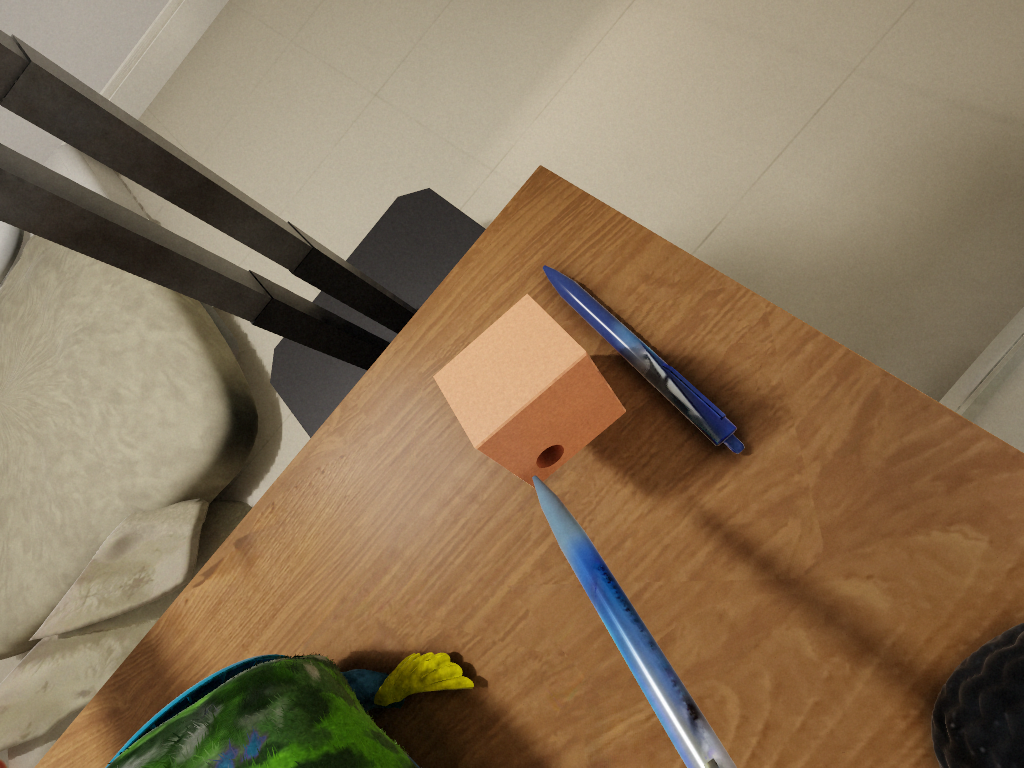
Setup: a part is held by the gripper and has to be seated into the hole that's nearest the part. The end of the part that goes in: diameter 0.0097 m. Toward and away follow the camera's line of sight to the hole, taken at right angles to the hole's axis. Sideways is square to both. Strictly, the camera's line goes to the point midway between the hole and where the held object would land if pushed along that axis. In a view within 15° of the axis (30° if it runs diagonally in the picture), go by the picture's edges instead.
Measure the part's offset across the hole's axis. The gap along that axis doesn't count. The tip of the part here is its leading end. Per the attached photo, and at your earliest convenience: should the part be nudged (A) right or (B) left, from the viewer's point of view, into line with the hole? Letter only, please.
A

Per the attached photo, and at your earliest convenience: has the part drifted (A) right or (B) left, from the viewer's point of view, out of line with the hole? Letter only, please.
B

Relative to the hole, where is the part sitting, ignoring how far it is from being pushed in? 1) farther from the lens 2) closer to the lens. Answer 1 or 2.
1

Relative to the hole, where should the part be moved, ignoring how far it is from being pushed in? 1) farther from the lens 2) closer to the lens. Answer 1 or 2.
2

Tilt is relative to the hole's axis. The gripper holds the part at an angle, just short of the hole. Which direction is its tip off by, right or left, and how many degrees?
Right, 2 degrees

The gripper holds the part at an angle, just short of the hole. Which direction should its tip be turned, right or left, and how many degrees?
Left, 2 degrees

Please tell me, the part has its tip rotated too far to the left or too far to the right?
Too far to the right.

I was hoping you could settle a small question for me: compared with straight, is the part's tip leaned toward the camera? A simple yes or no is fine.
No
